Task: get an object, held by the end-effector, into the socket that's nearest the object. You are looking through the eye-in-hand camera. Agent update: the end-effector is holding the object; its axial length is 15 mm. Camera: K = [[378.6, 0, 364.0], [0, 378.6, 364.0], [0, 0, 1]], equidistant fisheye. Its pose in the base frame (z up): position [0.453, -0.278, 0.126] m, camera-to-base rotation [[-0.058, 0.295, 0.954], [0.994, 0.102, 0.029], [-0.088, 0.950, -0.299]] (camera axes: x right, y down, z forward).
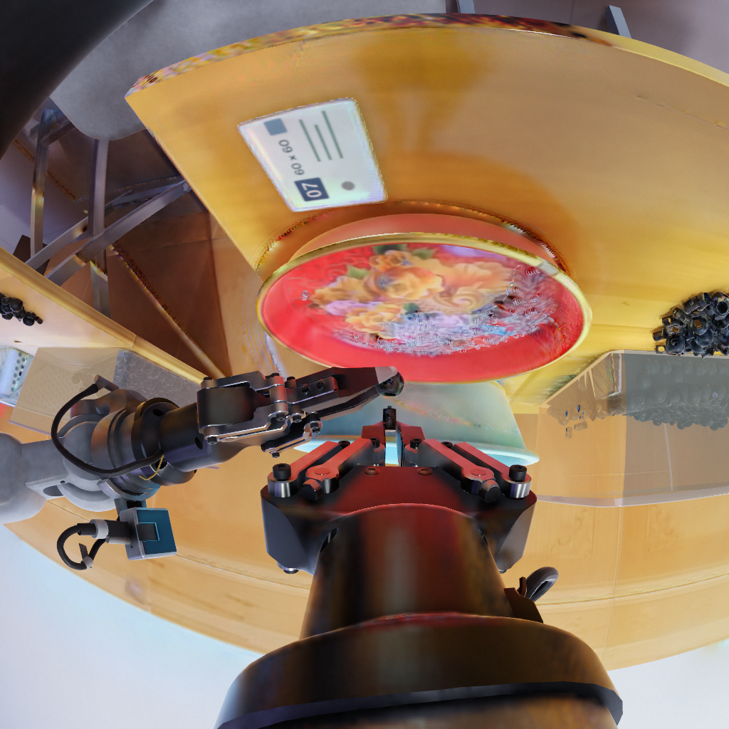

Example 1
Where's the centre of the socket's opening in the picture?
(388, 394)
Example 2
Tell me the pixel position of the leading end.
(389, 406)
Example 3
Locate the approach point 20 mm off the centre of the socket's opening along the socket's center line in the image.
(386, 426)
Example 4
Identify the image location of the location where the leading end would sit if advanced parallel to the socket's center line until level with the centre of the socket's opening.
(390, 396)
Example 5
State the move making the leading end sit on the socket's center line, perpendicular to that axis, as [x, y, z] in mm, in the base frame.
[-4.0, -1.4, 0.0]
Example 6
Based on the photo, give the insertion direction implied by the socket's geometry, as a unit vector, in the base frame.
[0.00, 0.00, -1.00]
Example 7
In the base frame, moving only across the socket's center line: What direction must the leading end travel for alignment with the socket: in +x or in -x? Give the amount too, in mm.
Can't tell exactly from this view: probably between 7.0 mm -x and 4.0 mm +x. I'd look again from closer, or from another side.
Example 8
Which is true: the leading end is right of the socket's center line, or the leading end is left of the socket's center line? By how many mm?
1.0 mm right
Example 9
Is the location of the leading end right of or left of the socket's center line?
Right
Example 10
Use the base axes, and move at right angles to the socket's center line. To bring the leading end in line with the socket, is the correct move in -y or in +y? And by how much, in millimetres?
1.4 mm -y
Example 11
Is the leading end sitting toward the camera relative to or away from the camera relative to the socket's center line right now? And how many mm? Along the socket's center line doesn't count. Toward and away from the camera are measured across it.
Can't tell exactly from this view: somewhere between 2.0 mm toward and 10.0 mm away. A closer look or another angle would help.
